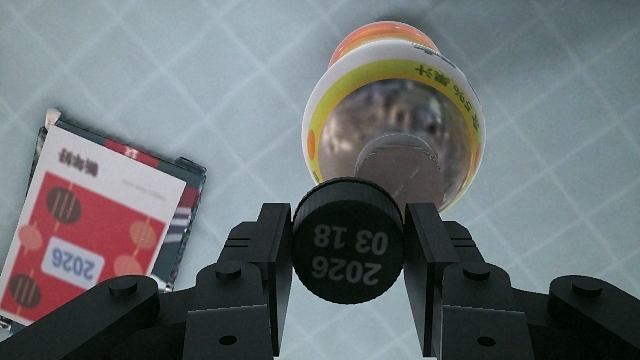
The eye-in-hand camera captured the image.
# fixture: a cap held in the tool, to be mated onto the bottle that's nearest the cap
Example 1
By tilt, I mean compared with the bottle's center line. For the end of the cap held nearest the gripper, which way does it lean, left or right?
right
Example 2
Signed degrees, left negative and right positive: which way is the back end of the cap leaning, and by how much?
+3°
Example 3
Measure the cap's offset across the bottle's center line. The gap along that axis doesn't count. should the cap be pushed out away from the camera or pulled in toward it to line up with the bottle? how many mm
pulled in toward the camera, 9 mm
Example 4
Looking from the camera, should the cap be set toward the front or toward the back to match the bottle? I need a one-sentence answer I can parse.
It should be set toward the front.
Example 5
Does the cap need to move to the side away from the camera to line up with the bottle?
No
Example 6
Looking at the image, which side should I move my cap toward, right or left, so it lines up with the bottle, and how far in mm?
Right, 14 mm
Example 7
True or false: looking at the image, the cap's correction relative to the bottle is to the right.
True
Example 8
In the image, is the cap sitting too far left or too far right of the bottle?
Left
